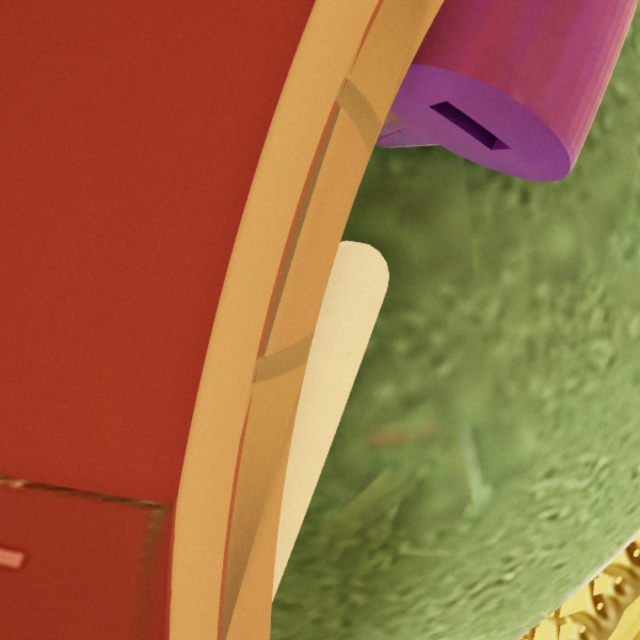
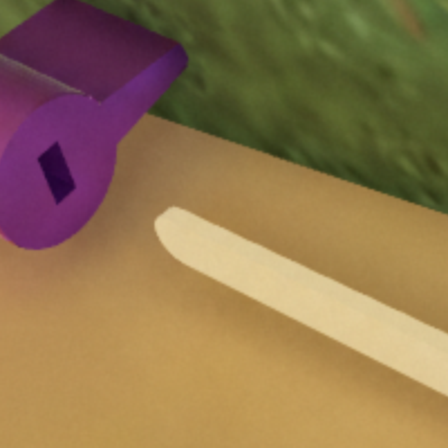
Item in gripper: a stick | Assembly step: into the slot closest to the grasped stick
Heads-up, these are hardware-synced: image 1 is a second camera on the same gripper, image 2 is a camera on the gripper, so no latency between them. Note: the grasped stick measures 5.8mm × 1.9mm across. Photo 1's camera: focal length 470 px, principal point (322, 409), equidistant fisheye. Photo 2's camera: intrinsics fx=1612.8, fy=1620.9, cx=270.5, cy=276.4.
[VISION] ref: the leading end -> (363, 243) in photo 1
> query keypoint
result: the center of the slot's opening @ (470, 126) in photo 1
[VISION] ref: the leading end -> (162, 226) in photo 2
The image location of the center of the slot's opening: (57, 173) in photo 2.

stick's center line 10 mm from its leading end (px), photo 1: (323, 358)
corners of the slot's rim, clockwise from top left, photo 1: (428, 106), (446, 101), (511, 148), (491, 150)
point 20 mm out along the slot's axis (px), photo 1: (364, 342)
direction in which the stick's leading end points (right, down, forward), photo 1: [0.31, -0.90, -0.30]
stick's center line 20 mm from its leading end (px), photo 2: (299, 293)
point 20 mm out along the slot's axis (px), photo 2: (193, 243)
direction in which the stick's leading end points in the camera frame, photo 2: [-0.69, -0.33, 0.64]
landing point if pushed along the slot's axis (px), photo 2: (77, 183)
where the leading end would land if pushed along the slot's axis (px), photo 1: (429, 109)
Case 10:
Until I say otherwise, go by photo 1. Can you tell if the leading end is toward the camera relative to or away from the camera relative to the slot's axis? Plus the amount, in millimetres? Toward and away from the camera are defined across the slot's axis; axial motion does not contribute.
0.5 mm away
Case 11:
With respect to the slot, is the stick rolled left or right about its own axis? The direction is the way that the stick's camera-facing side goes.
right
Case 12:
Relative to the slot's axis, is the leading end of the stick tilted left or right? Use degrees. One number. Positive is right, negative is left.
-7
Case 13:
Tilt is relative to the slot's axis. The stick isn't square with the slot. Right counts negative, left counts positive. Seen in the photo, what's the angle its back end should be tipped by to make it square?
7°
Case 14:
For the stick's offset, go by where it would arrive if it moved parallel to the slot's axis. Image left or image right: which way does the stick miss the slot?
Image left
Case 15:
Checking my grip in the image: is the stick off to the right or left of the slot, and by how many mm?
Left, 3.6 mm
